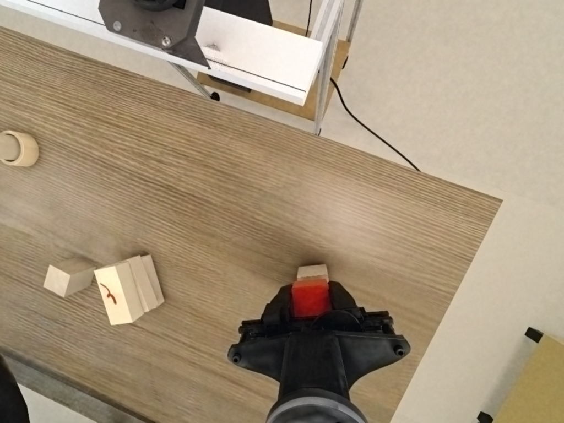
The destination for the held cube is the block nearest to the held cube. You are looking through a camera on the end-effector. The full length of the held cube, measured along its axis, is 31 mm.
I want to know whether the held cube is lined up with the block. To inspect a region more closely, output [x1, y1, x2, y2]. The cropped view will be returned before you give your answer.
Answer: [250, 260, 350, 360]
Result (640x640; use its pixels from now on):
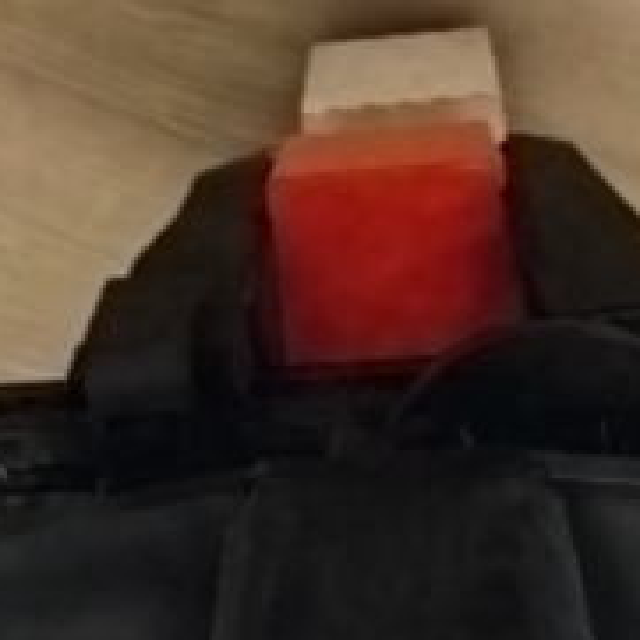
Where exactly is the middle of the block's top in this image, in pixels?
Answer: (412, 192)
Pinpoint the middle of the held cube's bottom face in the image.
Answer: (399, 228)
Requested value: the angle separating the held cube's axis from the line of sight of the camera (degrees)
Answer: 13°
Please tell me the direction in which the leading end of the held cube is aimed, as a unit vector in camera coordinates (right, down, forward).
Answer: [0.15, 0.15, 0.98]
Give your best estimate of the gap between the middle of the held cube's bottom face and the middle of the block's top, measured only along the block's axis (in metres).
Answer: 0.0113 m
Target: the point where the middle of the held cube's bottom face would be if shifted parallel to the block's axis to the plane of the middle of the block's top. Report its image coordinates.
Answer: (397, 192)
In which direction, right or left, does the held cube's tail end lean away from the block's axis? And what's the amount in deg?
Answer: Left, 1°
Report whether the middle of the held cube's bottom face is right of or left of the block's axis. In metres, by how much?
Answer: Left, 0.0022 m
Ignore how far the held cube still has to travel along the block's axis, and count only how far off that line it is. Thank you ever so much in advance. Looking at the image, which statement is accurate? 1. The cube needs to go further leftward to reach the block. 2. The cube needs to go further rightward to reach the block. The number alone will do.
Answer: 2
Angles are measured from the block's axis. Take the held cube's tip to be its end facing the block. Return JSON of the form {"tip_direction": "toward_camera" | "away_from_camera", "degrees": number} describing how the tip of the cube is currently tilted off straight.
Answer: {"tip_direction": "away_from_camera", "degrees": 14}
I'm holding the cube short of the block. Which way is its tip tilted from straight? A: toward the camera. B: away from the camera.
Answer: B
